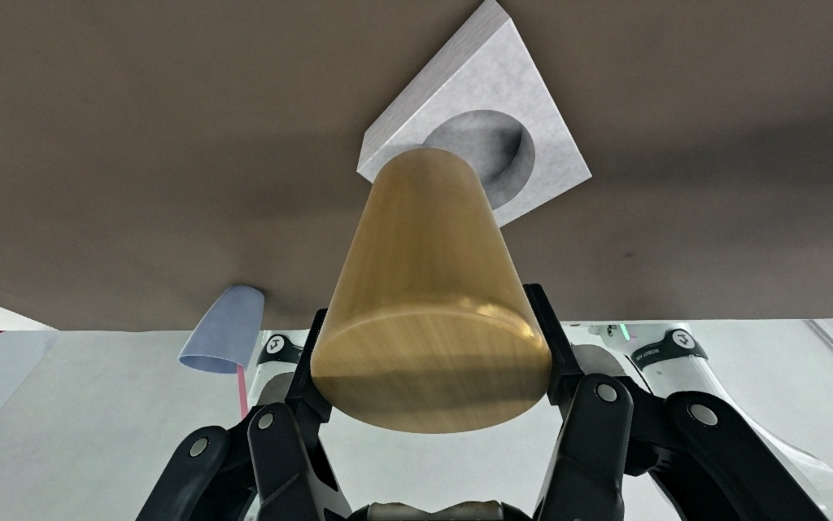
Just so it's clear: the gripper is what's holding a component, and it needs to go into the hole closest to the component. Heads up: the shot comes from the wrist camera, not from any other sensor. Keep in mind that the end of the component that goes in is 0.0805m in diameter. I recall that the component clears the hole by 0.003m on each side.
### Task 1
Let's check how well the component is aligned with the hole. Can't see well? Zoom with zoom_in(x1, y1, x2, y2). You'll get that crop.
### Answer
zoom_in(260, 0, 700, 440)
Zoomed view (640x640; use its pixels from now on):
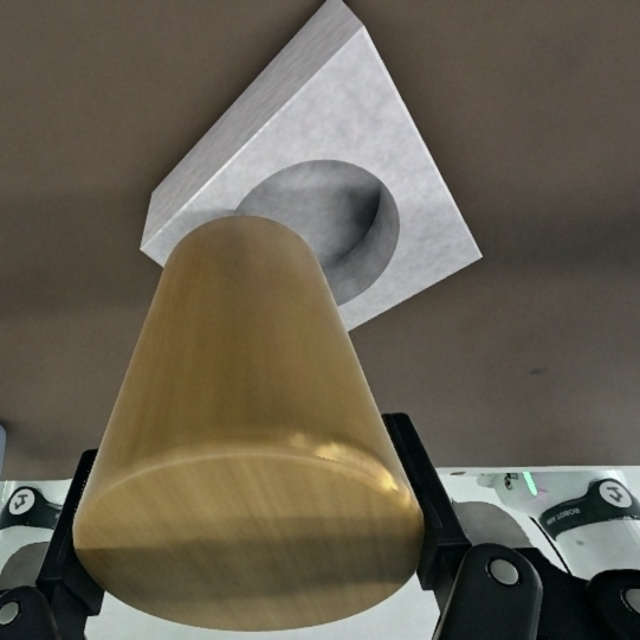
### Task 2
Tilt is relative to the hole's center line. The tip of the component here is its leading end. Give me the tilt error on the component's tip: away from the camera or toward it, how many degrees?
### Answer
Away from the camera, 14°
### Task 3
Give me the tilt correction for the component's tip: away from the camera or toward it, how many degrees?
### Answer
Toward the camera, 14°
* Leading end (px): [241, 299]
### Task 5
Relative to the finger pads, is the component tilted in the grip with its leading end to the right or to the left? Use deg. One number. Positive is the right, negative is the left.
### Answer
1
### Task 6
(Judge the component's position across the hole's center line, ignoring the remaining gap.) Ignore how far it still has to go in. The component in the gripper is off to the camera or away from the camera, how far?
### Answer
Away from the camera, 5 mm.
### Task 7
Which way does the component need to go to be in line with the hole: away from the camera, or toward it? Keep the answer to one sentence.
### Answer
It needs to go toward the camera.
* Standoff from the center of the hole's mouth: 0.022 m
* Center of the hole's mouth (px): [309, 250]
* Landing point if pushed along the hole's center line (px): [240, 271]
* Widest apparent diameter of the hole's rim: 181 px
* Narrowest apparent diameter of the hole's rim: 148 px
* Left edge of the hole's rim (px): [224, 265]
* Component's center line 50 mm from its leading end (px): [242, 358]
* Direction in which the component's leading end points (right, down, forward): [0.02, -0.63, 0.78]
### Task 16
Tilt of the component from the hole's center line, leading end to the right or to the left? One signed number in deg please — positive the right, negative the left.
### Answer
-1
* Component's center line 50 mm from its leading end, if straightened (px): [245, 379]
